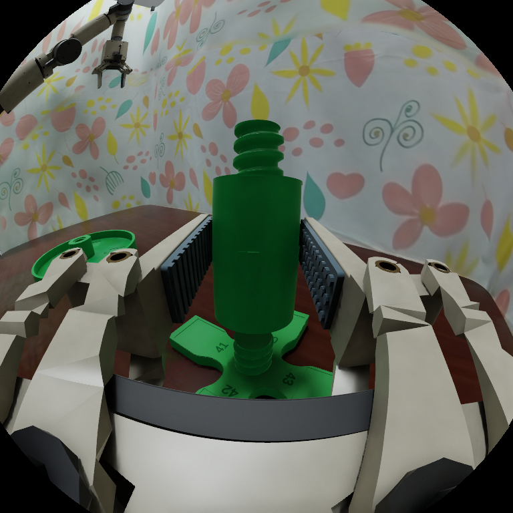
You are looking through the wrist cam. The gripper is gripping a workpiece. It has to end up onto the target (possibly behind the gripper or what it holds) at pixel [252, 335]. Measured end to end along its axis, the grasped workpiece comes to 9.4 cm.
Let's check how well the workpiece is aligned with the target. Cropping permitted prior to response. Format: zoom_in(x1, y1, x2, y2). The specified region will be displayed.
zoom_in(120, 160, 390, 430)
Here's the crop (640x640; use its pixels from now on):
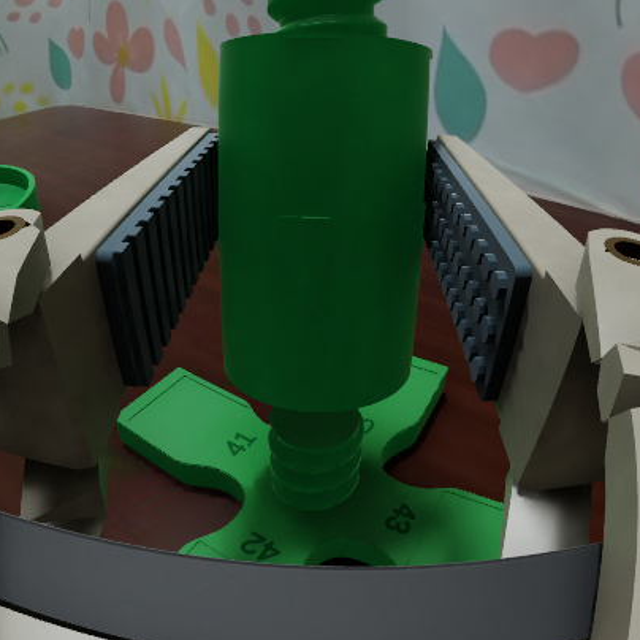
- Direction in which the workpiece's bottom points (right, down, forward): [-0.03, 0.97, 0.22]
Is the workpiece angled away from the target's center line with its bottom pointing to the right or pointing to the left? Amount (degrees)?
1° left
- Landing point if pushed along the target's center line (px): (316, 408)
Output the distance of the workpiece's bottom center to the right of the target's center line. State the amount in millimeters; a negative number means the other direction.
0.6
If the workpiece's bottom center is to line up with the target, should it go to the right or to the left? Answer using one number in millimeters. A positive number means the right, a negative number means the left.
-0.6
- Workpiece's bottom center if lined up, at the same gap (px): (314, 367)
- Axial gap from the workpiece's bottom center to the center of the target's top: 15.5 mm
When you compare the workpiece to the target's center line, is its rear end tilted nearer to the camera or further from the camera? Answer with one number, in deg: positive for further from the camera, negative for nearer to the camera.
12
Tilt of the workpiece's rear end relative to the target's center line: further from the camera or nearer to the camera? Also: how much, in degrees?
12° further
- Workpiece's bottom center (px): (317, 360)
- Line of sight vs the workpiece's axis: 62°
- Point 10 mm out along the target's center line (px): (314, 385)
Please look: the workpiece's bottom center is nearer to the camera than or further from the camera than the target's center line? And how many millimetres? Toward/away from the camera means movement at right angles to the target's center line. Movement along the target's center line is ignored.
2.5 mm further
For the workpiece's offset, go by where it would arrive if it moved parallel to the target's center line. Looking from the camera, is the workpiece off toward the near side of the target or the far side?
Far side
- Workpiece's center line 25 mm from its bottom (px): (320, 254)
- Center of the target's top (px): (314, 415)
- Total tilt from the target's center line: 12°
